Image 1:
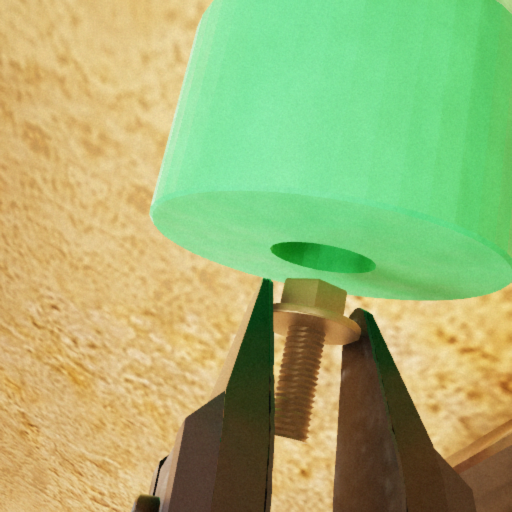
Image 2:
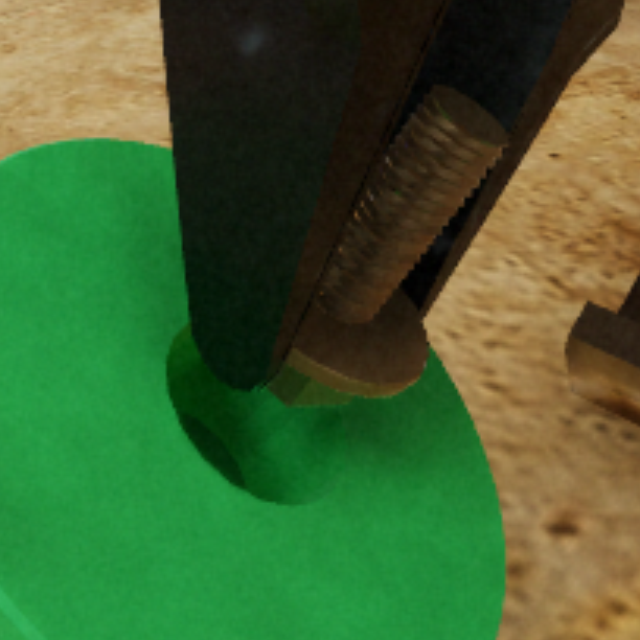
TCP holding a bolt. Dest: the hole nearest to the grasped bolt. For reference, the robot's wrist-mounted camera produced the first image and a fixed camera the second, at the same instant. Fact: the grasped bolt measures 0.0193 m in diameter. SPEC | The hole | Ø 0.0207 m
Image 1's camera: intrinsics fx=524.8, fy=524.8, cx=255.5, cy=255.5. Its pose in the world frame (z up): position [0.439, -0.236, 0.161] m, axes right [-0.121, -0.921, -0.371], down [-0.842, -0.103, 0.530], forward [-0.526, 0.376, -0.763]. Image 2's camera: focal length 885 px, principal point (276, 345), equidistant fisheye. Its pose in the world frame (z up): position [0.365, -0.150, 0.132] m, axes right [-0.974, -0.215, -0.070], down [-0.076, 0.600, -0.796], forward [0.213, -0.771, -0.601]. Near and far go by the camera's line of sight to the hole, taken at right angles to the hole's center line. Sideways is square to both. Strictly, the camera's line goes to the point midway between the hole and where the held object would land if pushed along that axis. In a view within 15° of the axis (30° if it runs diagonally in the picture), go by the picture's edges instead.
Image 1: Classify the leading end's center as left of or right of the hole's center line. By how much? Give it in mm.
Left, 0.5 mm
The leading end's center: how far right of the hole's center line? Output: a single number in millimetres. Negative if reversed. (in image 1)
-0.5
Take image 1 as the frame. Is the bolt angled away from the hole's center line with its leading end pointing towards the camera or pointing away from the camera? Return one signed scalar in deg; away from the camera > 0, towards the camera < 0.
9
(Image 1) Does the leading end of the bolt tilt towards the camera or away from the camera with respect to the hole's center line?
Away
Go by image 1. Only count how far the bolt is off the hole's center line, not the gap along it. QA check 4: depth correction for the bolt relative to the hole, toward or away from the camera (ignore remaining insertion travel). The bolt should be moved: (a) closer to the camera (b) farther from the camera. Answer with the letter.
b
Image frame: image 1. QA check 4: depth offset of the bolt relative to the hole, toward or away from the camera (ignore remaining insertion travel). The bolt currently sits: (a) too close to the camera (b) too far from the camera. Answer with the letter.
a
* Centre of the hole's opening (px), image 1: (322, 258)
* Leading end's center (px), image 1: (314, 289)
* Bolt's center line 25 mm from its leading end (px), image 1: (289, 423)
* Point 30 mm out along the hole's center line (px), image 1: (294, 415)
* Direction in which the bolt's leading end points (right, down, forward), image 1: [0.21, -0.90, 0.37]
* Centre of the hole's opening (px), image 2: (261, 405)
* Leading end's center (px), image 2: (288, 357)
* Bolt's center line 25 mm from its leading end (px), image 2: (451, 140)
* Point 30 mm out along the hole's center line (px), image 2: (492, 203)
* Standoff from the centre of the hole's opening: 6.6 mm
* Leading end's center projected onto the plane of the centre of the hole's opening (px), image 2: (246, 395)
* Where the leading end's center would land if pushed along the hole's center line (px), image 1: (320, 256)
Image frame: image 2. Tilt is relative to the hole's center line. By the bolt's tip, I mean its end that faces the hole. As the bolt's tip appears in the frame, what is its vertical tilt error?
Tip tilted down
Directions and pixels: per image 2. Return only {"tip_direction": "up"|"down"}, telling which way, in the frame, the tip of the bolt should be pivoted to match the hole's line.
{"tip_direction": "up"}
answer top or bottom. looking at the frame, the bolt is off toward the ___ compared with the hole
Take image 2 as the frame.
top
